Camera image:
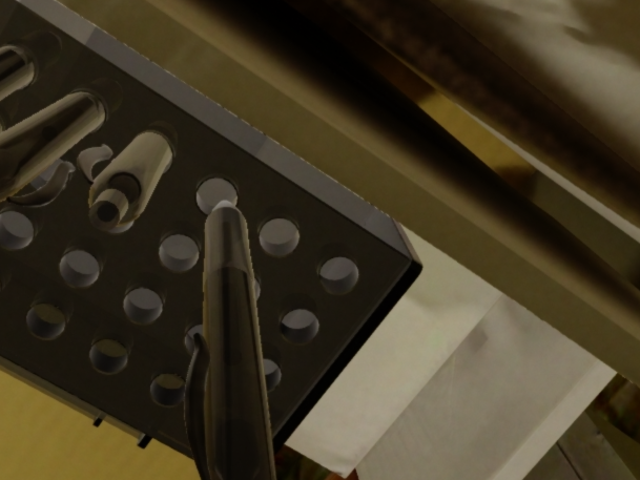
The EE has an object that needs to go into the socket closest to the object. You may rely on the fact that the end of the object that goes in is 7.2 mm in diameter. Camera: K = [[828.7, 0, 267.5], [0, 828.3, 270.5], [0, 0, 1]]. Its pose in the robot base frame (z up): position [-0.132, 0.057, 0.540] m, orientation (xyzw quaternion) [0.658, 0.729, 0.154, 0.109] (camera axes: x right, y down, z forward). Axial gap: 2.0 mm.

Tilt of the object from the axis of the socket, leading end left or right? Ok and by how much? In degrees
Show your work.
Leading end at (224, 205)
50 mm back along its center line: (228, 280)
If it were straight, that would be at (223, 275)
The difference has a component of 5.0 px right
At about 4.72 px/mm, that's 5.0 / 4.72 = 1.1 mm
Its back end leans asin(1.1 / 50) = 1° that way, so its leading end points left
So: 1° left

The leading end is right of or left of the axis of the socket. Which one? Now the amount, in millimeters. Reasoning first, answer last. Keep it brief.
Leading end at (224, 205), socket at (216, 198)
Gap along the axis ≈ 2.0 mm
Pushed straight in, it lands at (224, 203)
Its miss has a component of 8.3 px right
Scale that way ≈ 3.71 px/mm
Offset = 8.3 / 3.71 = 2.2 mm
So: 2.2 mm right

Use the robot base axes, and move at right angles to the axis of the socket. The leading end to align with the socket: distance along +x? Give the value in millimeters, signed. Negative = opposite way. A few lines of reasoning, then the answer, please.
Move right ≈ -2.2 mm, along [-0.06, 1.00, 0.00]
Move farther from the camera ≈ -1.5 mm, along [1.00, 0.06, 0.00]
x: -2.2 × -0.06 + -1.5 × 1.0 = -1.4 mm
So: -1.4

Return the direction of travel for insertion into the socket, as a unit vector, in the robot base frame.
[0.00, 0.00, -1.00]

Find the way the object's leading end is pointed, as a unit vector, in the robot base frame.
[-0.02, -0.02, -1.00]

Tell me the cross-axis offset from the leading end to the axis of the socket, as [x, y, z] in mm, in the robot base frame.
[-1.3, -2.3, 0.0]

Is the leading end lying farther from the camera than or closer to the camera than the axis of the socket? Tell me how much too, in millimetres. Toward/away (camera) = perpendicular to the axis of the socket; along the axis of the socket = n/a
1.5 mm farther

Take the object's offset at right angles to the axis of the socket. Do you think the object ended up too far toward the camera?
No

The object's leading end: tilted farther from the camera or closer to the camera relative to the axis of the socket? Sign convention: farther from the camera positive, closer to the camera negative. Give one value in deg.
-1
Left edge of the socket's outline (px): (196, 197)
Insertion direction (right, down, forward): [-0.04, -0.37, 0.93]
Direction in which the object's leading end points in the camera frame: [-0.06, -0.39, 0.92]
